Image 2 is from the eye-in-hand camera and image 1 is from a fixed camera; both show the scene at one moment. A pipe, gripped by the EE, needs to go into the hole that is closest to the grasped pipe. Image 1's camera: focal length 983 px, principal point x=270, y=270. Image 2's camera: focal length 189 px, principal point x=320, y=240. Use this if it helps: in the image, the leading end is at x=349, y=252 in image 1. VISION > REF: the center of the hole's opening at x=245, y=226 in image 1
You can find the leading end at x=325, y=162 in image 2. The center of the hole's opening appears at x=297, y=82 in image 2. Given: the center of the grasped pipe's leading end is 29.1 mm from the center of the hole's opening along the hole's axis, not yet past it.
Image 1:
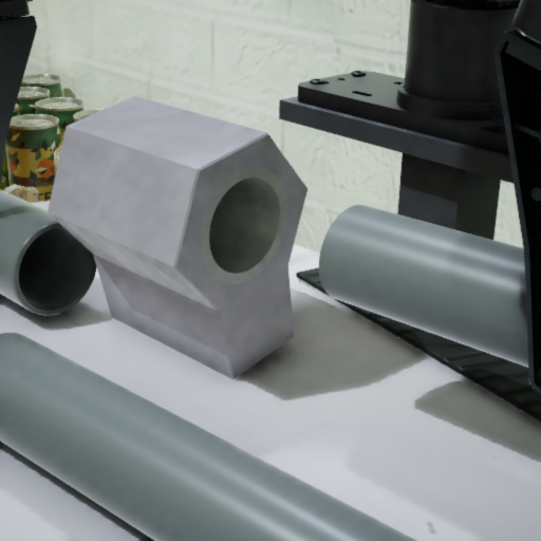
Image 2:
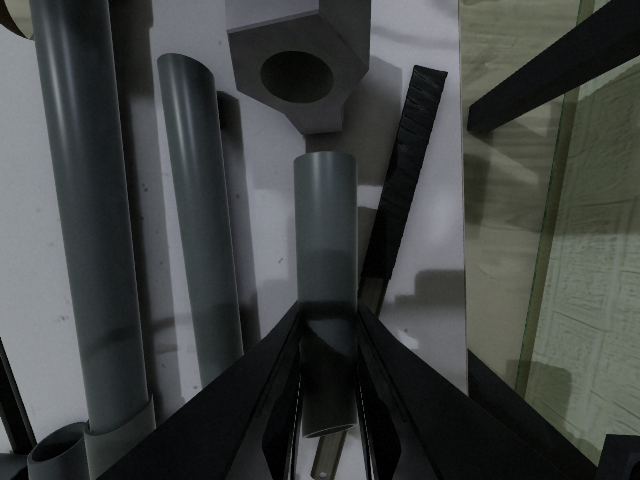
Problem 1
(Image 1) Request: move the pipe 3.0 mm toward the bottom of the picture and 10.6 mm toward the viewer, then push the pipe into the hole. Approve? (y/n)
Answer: Yes. It's already straight, so go ahead.
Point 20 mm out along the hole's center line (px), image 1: x=298, y=245
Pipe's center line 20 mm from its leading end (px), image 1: x=410, y=271
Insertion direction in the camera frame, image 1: [-0.72, -0.29, 0.64]
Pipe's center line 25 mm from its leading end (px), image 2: x=326, y=222
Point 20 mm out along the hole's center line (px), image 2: x=298, y=137
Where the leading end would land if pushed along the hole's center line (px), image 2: x=325, y=85
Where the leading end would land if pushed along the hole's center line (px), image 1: x=272, y=224
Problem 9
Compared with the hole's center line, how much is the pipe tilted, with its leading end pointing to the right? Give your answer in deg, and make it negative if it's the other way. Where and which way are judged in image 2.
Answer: -1
